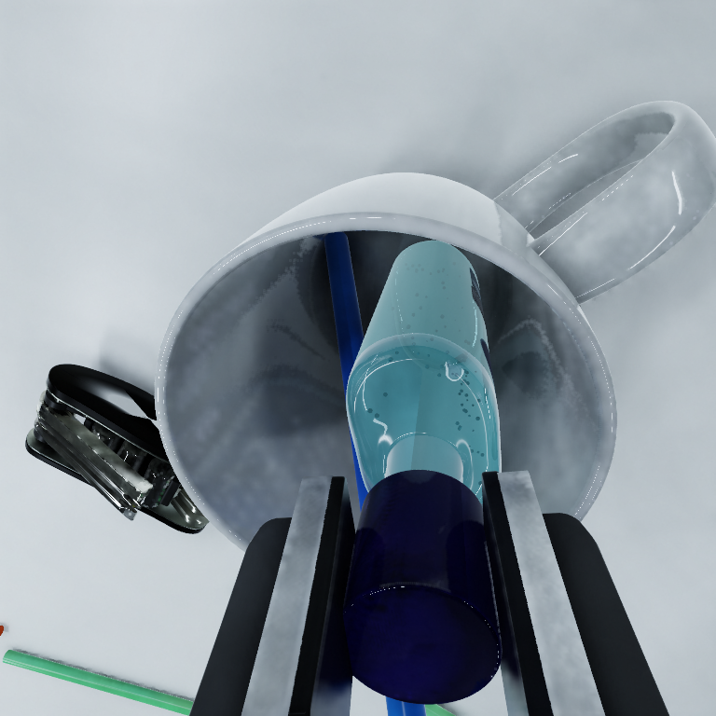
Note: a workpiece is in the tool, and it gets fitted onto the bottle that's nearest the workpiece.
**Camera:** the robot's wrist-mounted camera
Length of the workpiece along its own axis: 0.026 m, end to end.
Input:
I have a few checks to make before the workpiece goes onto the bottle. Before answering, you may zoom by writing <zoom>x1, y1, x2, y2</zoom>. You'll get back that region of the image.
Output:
<zoom>150, 316, 550, 716</zoom>
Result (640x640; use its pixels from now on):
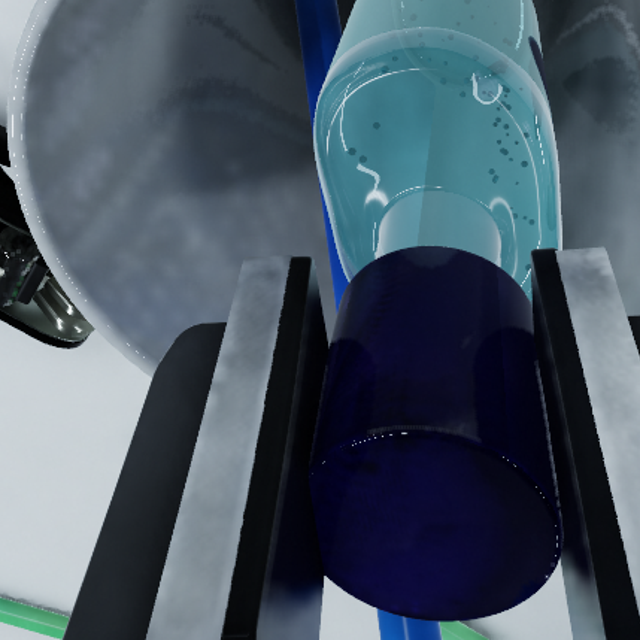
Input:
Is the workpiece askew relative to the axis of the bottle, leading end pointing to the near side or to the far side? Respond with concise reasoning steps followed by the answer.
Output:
If it were straight, the workpiece would be seen about 44° from end-on
It's seen about 40° from end-on
Its tail end leans 44 - 40 = 4° to the near side, so its leading end points to the far side
So: Far side
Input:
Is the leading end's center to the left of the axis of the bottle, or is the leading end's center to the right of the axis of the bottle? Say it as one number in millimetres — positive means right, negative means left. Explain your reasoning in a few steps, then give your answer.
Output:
Leading end at (435, 326), bottle at (439, 242)
Gap along the axis ≈ 12.6 mm
Pushed straight on, it lands at (441, 254)
Its miss has a component of 2.9 px right
Scale that way ≈ 8.0 px/mm
Offset = 2.9 / 8.0 = 0.4 mm
So: 0.4
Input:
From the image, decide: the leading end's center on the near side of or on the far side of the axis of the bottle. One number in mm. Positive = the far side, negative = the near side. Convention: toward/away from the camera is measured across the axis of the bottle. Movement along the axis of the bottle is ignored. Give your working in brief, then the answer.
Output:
Leading end at (435, 326), bottle at (439, 242)
Gap along the axis ≈ 12.6 mm
Pushed straight on, it lands at (441, 254)
Its miss has a component of 11.9 px to the far side
Scale that way ≈ 6.25 px/mm
Offset = 11.9 / 6.25 = 1.9 mm
So: 1.9
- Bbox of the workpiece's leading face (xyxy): [338, 243, 536, 402]
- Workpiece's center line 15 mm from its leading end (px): (430, 430)
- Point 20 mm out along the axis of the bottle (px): (428, 363)
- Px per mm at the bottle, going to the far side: 6.3
